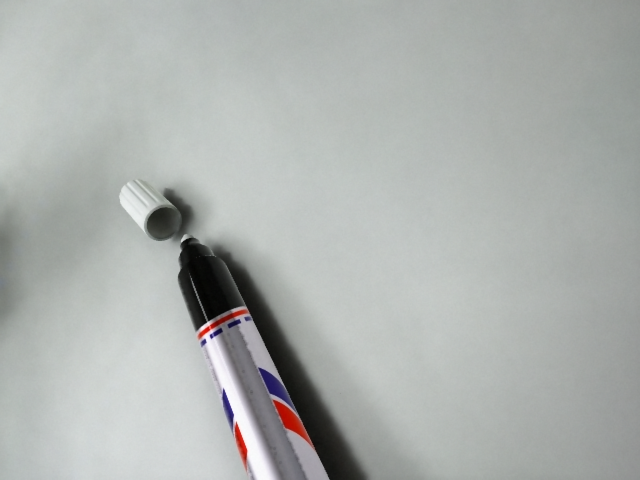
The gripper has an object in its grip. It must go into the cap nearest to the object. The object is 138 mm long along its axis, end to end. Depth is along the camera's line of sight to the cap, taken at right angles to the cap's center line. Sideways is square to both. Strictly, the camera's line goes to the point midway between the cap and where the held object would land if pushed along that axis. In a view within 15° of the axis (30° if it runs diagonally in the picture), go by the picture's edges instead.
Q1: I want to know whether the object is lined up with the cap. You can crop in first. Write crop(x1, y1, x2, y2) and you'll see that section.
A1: crop(100, 180, 250, 330)
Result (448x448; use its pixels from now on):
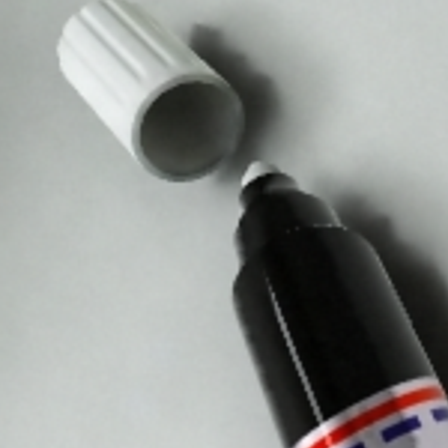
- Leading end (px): [256, 166]
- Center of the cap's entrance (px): [189, 129]
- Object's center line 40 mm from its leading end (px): [359, 410]
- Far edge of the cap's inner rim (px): [220, 160]
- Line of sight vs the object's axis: 37°
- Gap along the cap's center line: 14.1 mm
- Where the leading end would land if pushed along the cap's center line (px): [207, 118]

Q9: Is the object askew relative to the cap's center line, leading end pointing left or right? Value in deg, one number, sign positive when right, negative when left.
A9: 13

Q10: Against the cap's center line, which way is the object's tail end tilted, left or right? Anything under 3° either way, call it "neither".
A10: Left

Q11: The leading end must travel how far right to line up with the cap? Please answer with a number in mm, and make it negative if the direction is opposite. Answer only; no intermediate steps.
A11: -2.3

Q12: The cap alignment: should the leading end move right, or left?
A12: Left

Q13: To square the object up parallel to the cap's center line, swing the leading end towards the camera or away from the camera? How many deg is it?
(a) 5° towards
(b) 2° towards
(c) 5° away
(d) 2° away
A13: d
